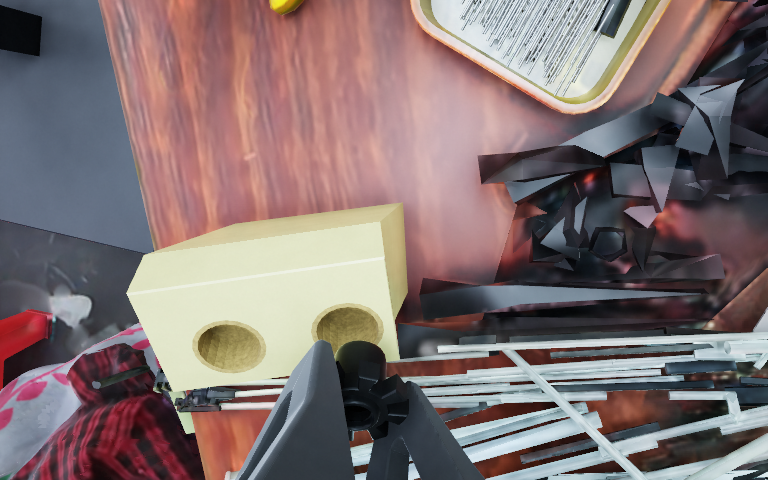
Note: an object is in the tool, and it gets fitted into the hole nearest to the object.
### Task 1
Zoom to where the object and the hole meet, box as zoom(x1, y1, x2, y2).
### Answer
zoom(280, 240, 490, 450)
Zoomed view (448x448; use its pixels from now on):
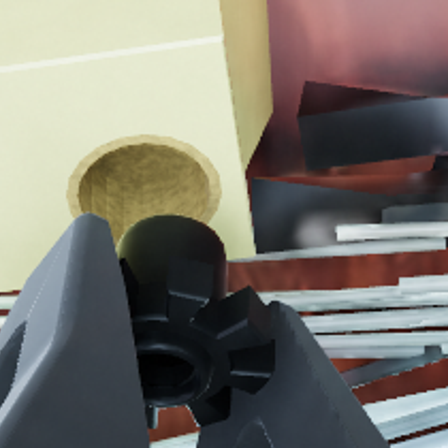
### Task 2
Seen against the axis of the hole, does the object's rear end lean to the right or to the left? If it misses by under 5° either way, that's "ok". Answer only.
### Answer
left
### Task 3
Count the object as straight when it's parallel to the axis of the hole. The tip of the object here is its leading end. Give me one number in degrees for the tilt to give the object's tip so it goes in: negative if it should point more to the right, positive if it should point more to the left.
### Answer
+7°
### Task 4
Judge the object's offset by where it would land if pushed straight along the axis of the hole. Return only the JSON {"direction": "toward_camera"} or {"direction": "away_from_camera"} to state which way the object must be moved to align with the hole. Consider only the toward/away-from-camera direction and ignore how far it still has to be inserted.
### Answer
{"direction": "away_from_camera"}
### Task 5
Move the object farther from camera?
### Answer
Yes
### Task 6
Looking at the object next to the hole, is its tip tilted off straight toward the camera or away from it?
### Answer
Its tip is tilted off toward the camera.
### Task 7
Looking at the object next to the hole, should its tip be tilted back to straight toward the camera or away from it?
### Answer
Its tip should be tilted back away from the camera.
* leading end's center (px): (172, 247)
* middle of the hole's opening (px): (144, 194)
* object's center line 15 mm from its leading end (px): (162, 343)
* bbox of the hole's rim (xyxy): [78, 143, 210, 242]
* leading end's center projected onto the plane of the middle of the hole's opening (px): (168, 180)
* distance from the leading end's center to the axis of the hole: 4.0 mm
